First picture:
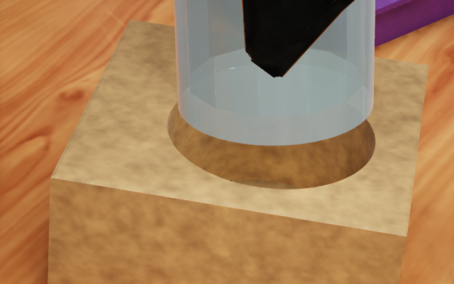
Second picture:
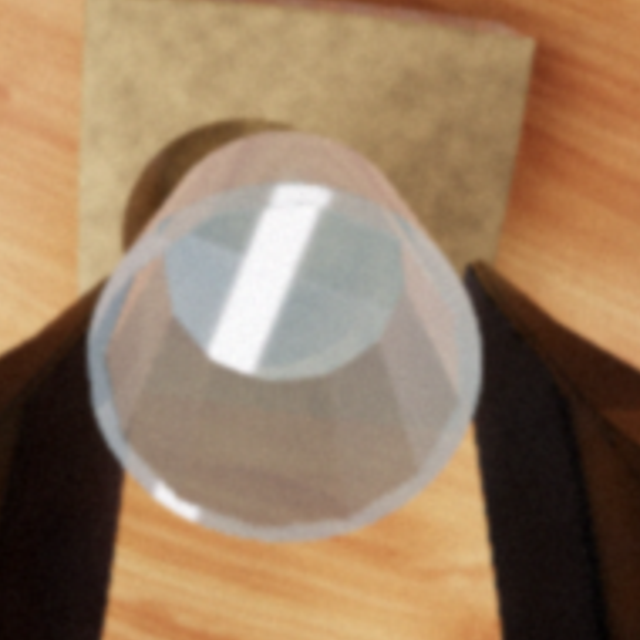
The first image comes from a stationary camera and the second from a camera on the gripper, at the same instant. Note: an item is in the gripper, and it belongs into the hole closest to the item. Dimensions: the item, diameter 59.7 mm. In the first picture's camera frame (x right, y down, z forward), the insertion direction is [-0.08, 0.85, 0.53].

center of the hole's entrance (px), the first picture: [271, 130]
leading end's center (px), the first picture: [275, 102]
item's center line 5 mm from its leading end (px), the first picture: [275, 87]
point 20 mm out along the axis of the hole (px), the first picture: [278, 73]
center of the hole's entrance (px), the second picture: [250, 250]
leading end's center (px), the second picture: [284, 261]
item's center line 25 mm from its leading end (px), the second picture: [284, 295]
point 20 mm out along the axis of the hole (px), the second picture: [238, 284]
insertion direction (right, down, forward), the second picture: [0.11, -0.31, 0.95]
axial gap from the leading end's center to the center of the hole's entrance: 5.0 mm
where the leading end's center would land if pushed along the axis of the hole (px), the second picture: [286, 253]
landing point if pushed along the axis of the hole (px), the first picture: [274, 116]
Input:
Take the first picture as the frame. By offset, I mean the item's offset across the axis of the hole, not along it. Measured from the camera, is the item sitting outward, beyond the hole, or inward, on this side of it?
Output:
Outward
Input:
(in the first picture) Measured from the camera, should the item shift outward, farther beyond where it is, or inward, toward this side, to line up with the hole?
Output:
Inward
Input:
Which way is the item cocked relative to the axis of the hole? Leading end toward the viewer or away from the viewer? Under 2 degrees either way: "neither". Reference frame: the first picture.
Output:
toward
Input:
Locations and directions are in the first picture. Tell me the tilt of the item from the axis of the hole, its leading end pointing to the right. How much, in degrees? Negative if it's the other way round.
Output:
7
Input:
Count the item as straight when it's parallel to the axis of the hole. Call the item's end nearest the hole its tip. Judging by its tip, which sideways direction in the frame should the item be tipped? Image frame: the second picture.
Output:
Right
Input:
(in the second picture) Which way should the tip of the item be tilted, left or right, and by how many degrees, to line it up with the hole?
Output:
Right, 3 degrees
